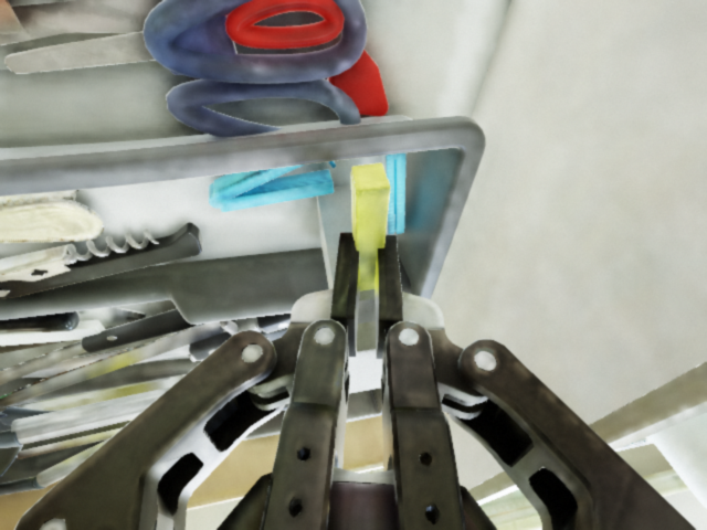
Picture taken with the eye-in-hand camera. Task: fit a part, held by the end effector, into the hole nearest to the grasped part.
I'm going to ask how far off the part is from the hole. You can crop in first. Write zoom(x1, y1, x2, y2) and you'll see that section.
zoom(280, 200, 430, 350)
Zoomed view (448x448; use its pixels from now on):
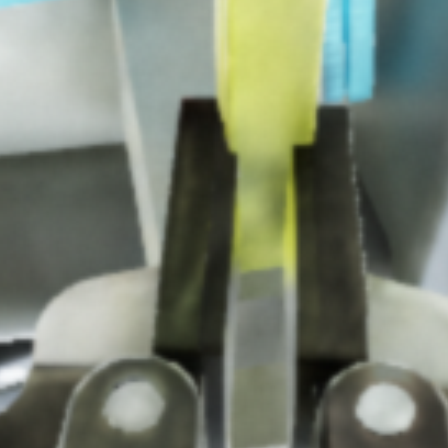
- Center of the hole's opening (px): (253, 332)
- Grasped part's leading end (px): (259, 242)
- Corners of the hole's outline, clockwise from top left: (210, 305), (281, 295), (297, 359), (224, 371)
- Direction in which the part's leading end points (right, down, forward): [0.01, 0.54, 0.84]
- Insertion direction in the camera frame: [0.00, 0.62, 0.78]
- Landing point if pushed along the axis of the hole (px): (256, 290)

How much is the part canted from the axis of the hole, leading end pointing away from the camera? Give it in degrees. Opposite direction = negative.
6

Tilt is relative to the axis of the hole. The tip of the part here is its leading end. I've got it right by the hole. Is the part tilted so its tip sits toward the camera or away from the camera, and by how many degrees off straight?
Tip away from the camera, 6°

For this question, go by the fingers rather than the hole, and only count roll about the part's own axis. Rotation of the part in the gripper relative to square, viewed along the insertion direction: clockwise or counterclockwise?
Counterclockwise

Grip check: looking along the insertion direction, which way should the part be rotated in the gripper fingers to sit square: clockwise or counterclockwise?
Clockwise

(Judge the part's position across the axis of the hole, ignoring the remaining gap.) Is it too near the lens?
No

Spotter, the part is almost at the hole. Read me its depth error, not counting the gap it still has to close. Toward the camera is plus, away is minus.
-7.0 mm

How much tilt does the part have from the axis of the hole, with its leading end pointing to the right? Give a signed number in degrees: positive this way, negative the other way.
0

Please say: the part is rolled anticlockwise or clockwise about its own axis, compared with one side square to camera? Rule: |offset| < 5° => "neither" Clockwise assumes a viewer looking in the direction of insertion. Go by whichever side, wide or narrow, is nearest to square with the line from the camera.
Anticlockwise
